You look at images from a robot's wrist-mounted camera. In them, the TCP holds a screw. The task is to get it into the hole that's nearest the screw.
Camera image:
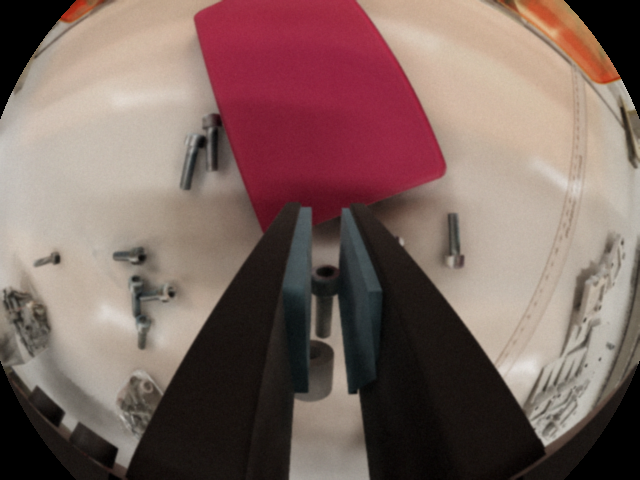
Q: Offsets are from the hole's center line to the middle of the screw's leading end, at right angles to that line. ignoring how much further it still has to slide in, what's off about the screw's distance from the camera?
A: it's too far
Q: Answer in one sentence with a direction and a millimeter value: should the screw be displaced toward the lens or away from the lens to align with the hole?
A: It should be displaced 8 mm toward the lens.
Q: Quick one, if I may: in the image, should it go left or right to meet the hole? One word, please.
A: left
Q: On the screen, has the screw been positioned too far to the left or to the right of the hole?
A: It has been positioned too far to the right.
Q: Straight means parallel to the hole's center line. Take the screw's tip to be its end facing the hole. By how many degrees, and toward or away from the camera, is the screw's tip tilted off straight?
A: 16 degrees, away from the camera.
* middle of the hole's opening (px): (309, 352)
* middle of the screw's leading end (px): (323, 333)
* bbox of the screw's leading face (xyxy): [315, 328, 330, 339]
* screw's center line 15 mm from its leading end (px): (324, 301)
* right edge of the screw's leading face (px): (331, 333)
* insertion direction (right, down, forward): [-0.02, 0.99, 0.13]
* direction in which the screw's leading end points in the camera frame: [-0.02, 0.92, 0.40]
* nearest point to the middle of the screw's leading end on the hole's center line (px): (309, 345)
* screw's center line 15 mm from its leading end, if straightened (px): (323, 295)
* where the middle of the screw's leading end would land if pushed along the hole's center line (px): (322, 339)
